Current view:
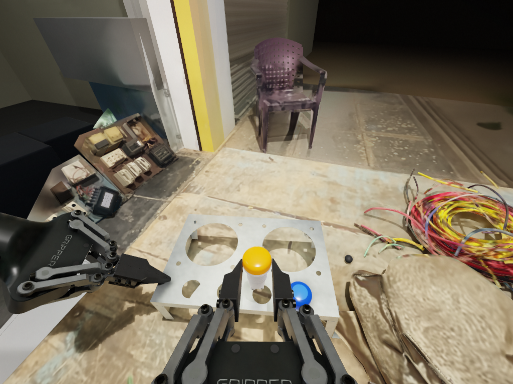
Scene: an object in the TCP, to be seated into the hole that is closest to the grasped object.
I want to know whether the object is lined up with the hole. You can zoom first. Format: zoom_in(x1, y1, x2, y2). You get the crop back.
zoom_in(190, 240, 290, 340)
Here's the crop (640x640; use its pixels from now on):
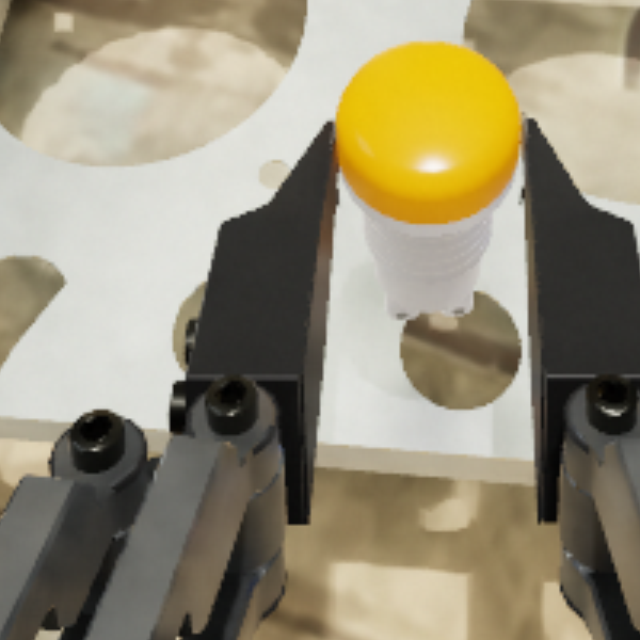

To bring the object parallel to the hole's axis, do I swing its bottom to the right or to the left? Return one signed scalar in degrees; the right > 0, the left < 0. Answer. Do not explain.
0

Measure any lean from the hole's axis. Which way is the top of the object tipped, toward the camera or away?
away

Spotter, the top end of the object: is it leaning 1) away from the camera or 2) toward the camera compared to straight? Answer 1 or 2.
1

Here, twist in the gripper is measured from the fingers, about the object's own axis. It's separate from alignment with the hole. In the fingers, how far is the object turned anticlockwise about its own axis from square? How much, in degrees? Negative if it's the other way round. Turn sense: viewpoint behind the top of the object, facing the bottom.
5

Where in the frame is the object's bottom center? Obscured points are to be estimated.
(427, 289)

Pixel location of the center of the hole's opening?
(460, 346)

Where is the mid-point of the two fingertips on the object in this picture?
(428, 123)

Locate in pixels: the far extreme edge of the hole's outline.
(460, 286)

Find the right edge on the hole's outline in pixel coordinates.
(522, 347)

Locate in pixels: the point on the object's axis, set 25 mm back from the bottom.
(427, 202)

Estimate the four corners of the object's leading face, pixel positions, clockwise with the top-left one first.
(384, 260), (465, 254), (472, 319), (387, 325)

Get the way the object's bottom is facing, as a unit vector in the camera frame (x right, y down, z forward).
[0.00, 0.80, 0.60]

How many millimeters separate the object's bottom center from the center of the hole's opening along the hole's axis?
21.1 mm

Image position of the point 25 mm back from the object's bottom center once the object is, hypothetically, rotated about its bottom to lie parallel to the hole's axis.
(426, 212)

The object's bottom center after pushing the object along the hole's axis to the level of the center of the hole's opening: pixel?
(428, 346)
